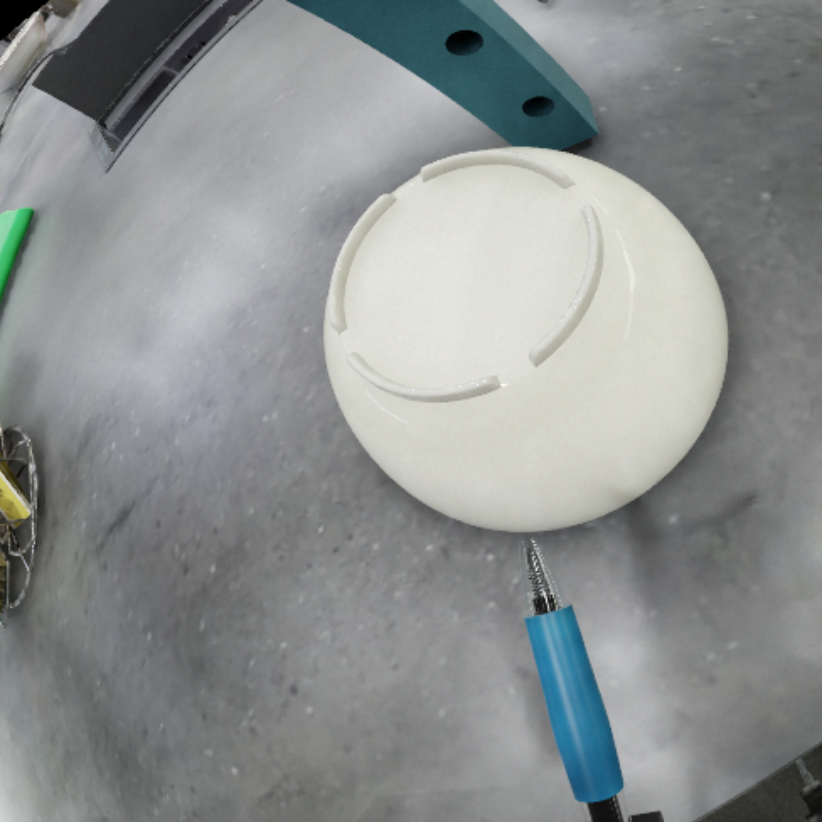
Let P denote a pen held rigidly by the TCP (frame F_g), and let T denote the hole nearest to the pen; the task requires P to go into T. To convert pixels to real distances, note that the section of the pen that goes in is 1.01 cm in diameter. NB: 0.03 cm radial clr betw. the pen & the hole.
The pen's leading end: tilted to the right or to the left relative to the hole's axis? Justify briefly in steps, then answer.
Leading end at [527, 539]
50 mm back along its center line: [594, 772]
If it were straight, that would be at [558, 781]
The difference has a component of 36.2 px to the right
At about 4.76 px/mm, that's 36.2 / 4.76 = 7.6 mm
Its tail end leans asin(7.6 / 50) = 9° that way, so its leading end points to the left
Answer: left
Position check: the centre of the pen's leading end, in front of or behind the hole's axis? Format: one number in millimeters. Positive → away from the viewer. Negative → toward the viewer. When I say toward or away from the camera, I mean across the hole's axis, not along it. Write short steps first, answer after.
Leading end at [527, 539], hole at [464, 42]
Gap along the axis ≈ 150.4 mm
Pushed straight in, it lands at [461, 36]
Its miss has a component of 7.0 px toward the viewer
Scale that way ≈ 2.38 px/mm
Offset = 7.0 / 2.38 = 2.9 mm
Answer: -2.9
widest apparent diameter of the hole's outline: 38 px
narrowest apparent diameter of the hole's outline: 25 px
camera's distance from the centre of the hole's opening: 19.3 cm
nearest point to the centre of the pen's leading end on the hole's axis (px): [530, 539]
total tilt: 9°
